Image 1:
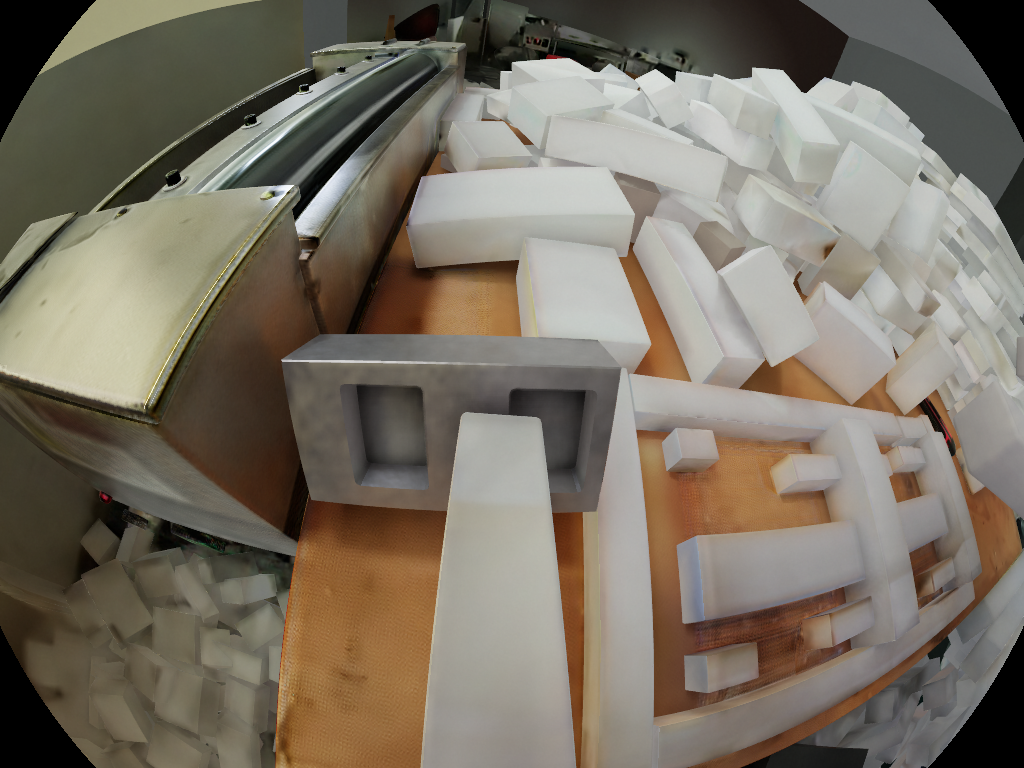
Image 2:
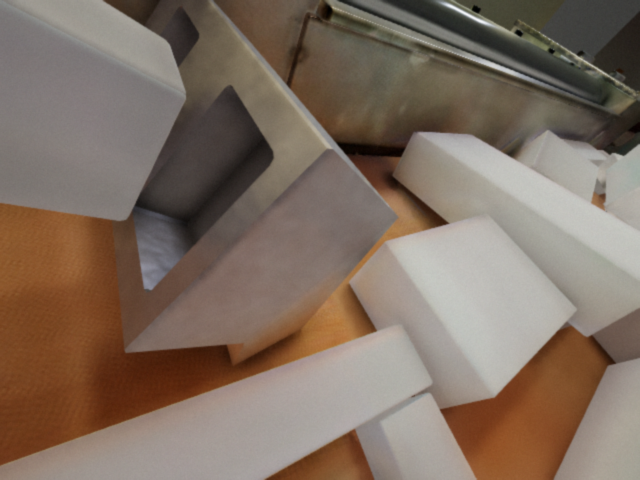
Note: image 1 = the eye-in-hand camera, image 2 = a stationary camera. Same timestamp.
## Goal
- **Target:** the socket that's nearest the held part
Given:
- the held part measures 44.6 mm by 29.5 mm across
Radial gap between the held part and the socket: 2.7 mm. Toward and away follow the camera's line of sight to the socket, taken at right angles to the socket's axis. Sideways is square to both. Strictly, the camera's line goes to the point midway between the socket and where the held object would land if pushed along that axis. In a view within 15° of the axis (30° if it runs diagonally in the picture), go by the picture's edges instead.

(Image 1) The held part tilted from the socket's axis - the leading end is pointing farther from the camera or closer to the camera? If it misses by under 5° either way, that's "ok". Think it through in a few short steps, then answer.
Leading end at [497, 457]
50 mm back along its center line: [495, 565]
If it were straight, that would be at [498, 547]
The difference has a component of 19.8 px farther from the camera
At about 2.22 px/mm, that's 19.8 / 2.22 = 8.9 mm
Its back end leans asin(8.9 / 50) = 10° that way, so its leading end points closer to the camera
Answer: Closer
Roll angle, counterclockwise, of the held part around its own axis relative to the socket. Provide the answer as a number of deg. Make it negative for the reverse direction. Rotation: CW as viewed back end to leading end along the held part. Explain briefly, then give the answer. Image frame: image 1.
Across its leading end, its midline runs from [461, 454] to [533, 459]
Matched to the socket, that would run from [461, 455] to [533, 457]
So it's rolled about 3° clockwise
Answer: -3
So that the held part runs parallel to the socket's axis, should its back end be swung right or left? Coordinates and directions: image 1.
Right
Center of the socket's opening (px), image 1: [549, 445]
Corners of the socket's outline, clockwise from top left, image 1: [509, 388], [598, 390], [582, 492], [505, 492]
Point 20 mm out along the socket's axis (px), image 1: [555, 472]
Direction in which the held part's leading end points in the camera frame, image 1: [-0.01, -0.53, 0.85]
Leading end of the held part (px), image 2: [148, 136]
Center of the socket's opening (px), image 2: [188, 186]
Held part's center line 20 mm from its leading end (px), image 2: [53, 101]
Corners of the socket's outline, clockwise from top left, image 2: [229, 81], [277, 157], [145, 296], [131, 205]
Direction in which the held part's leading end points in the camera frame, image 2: [0.66, 0.13, 0.74]
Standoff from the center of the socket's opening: 6.0 mm
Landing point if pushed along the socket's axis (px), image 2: [169, 147]
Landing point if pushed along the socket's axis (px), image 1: [497, 449]
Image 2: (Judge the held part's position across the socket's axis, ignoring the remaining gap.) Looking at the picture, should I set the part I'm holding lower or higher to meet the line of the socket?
lower
